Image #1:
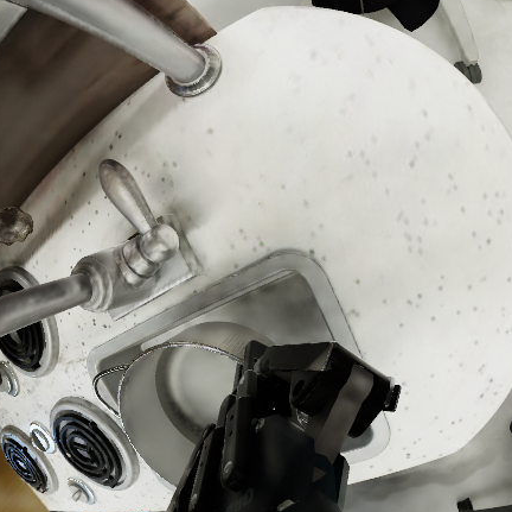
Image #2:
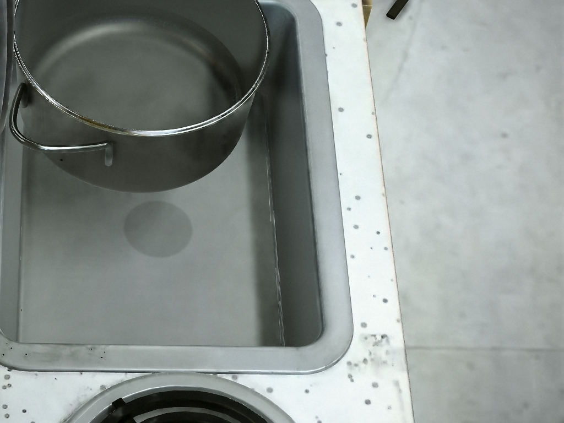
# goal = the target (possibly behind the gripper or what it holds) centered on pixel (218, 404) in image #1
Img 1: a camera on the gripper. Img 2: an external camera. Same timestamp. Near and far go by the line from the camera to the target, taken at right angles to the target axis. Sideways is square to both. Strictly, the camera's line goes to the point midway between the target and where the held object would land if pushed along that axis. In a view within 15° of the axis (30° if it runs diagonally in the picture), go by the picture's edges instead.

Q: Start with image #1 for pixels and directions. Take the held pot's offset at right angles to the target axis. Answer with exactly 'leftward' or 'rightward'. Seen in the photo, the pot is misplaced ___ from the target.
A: rightward
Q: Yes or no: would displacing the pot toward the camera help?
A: No
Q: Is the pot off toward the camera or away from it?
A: toward
